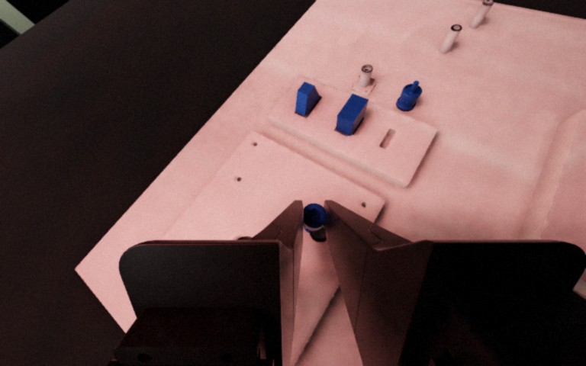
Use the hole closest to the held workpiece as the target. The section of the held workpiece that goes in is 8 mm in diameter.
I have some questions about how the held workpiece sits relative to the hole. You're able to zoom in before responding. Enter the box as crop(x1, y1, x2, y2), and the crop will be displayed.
crop(280, 200, 380, 300)
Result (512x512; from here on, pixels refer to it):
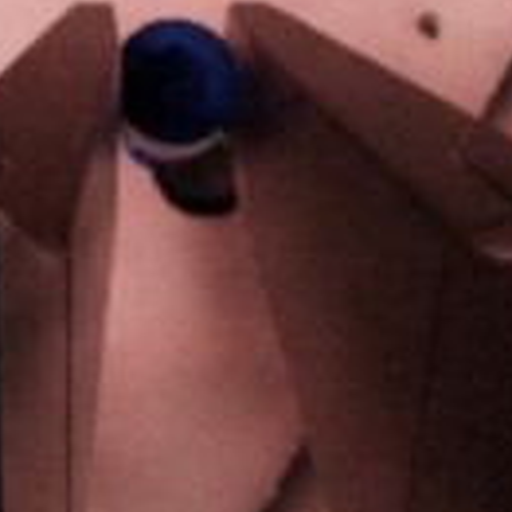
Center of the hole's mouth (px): (203, 161)
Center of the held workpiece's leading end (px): (153, 134)
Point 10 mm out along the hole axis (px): (201, 148)
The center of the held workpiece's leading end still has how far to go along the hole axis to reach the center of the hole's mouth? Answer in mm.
Unclear from nearly end-on: roughly 0 to 8 mm. A look from the side would help.
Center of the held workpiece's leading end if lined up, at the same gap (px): (203, 158)
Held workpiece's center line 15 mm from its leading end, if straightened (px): (145, 110)
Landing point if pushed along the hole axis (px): (155, 138)
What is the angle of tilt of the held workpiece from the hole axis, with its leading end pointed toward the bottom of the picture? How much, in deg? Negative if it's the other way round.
1
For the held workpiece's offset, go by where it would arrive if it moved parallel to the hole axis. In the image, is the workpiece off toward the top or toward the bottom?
Top
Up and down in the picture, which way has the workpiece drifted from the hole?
Up
